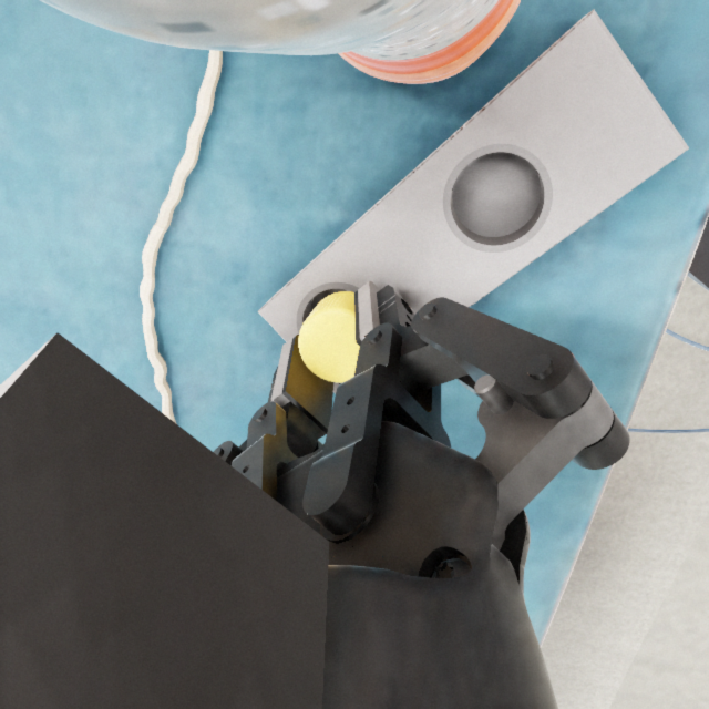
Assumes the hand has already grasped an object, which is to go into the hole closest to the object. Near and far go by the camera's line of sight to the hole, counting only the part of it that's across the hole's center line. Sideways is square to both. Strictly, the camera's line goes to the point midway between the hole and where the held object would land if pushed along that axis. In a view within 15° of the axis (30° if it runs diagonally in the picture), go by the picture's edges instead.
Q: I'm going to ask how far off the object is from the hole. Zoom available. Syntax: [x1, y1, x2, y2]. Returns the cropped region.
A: [300, 250, 450, 400]
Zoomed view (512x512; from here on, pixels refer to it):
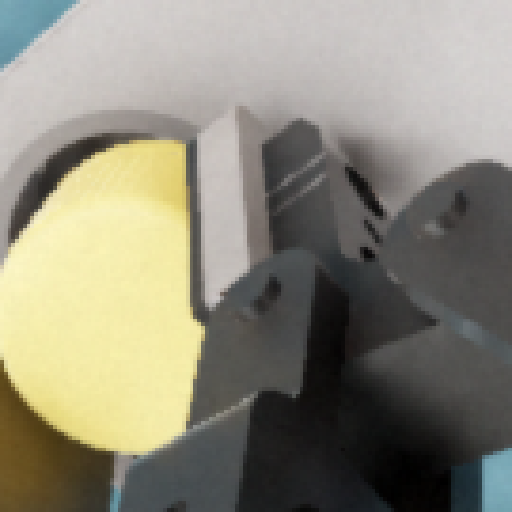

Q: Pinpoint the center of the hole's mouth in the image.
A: (136, 258)

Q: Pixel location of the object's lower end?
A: (161, 268)

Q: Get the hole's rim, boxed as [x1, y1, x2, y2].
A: [7, 131, 268, 378]

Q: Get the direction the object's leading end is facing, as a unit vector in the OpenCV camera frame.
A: [0.17, -0.36, 0.92]

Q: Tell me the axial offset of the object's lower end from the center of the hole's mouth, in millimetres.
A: 3 mm

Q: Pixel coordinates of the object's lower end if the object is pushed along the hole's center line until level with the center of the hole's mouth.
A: (167, 258)

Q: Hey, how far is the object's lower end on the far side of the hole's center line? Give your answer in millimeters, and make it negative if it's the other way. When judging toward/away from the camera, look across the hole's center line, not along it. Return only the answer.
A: -2

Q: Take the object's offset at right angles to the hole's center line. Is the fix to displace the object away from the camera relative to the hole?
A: Yes

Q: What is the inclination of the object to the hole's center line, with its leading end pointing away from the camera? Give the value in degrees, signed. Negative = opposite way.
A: 4

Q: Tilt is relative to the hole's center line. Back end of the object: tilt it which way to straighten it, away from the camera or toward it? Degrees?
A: Away from the camera, 4°

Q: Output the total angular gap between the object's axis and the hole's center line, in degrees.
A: 4°
